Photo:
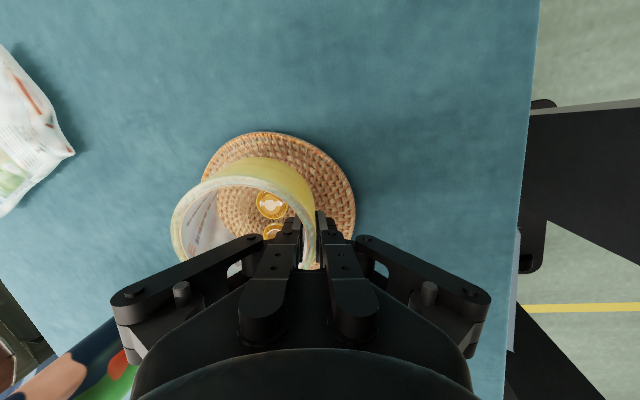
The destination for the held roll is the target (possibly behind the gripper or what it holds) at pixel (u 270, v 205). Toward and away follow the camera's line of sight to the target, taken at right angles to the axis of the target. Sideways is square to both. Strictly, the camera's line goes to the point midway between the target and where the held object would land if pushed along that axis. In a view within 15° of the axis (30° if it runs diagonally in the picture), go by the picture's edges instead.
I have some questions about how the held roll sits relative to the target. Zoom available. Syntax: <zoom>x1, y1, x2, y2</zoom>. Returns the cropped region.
<zoom>200, 150, 380, 330</zoom>
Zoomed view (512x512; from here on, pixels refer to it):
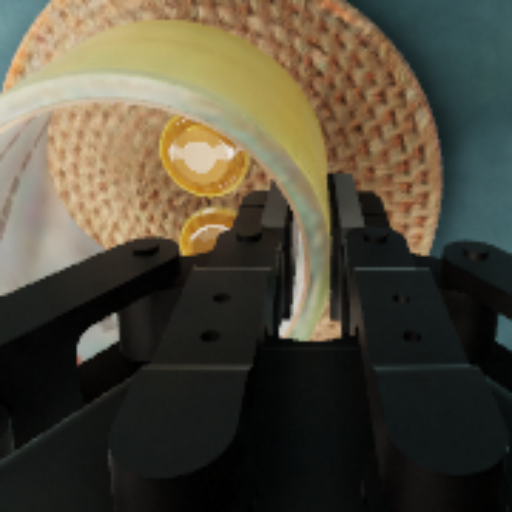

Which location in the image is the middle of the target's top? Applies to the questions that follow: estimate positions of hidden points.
(199, 157)

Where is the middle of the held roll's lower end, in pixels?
(179, 166)

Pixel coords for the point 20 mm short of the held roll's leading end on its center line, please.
(164, 198)

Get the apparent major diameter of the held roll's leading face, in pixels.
304

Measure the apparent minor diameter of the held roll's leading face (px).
264

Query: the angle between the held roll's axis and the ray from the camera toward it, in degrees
28

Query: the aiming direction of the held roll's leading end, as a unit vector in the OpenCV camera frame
[-0.05, -0.39, 0.92]

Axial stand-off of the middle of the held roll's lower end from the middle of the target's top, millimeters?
10.7 mm

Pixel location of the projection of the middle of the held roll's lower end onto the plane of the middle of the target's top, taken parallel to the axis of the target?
(193, 154)

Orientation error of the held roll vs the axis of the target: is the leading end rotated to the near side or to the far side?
Far side

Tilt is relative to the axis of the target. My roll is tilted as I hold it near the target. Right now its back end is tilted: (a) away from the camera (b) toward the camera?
b

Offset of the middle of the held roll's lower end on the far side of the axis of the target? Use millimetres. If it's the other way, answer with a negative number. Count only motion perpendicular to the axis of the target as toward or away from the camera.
+0.9

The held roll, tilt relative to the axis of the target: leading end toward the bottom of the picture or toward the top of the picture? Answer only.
Up

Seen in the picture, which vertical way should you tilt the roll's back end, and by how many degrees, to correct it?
Up, 11°
